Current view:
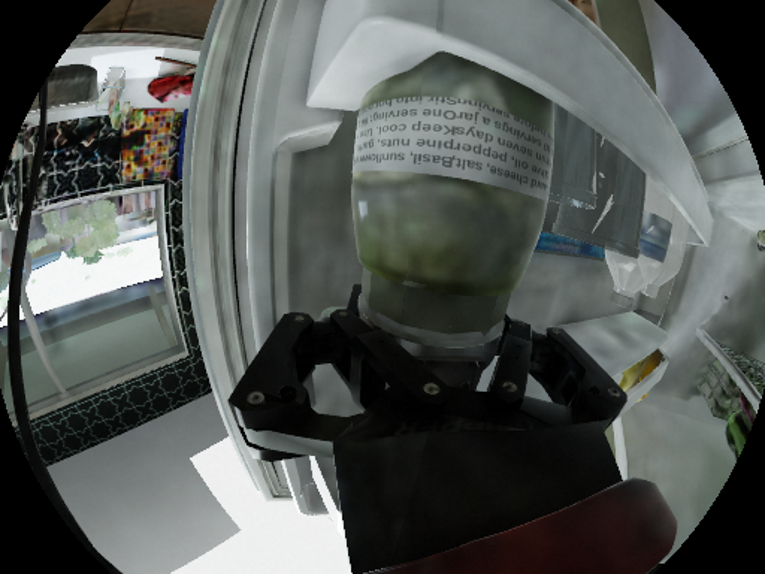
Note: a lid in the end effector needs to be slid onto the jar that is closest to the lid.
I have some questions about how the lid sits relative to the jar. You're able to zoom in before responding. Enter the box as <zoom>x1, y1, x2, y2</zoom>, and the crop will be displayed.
<zoom>290, 170, 560, 440</zoom>
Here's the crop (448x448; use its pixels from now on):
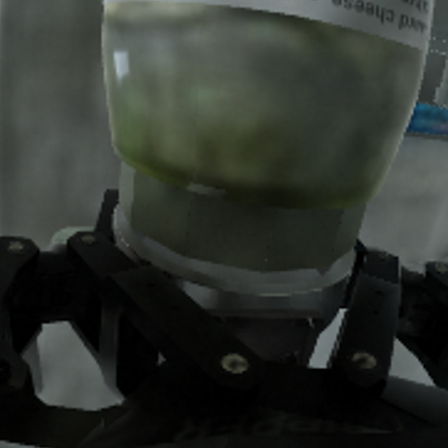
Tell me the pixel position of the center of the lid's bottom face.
(237, 223)
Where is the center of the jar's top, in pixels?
(238, 212)
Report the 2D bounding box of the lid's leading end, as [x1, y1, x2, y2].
[113, 179, 355, 294]
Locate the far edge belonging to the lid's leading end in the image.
(244, 184)
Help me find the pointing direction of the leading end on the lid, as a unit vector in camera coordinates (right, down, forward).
[0.10, -0.92, -0.37]
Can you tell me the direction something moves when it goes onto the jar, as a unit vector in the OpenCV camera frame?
[0.10, -0.93, -0.36]
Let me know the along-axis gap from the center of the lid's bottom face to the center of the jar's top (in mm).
6.2
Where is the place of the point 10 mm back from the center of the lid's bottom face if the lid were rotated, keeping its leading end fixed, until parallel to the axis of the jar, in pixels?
(231, 252)
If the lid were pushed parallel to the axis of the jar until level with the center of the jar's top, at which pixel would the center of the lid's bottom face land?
(240, 204)
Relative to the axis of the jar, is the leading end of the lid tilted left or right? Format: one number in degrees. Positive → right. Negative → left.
0
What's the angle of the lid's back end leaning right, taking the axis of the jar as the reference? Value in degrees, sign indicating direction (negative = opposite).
0
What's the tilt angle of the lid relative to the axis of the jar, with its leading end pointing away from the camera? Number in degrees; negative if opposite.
-1
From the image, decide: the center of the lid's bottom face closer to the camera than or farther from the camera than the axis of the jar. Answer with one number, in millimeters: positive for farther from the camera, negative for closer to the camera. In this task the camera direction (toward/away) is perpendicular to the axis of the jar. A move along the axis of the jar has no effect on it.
6.3
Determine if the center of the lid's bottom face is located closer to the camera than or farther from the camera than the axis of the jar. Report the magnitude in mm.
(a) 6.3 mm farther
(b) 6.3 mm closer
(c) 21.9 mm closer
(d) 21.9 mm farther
a
